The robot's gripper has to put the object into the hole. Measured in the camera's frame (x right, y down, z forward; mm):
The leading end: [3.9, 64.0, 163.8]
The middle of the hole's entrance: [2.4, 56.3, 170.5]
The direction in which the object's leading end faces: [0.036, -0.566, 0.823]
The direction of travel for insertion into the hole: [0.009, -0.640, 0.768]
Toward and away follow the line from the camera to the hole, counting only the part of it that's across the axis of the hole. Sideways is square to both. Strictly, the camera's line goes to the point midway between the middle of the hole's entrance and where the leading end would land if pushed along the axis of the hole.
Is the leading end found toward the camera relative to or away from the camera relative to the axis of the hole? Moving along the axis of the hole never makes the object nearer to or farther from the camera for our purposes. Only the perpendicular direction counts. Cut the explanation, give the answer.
Away
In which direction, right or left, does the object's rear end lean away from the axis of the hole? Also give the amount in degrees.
Left, 1°
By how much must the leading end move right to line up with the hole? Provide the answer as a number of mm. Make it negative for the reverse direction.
-1.5
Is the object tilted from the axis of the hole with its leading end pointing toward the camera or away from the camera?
Away
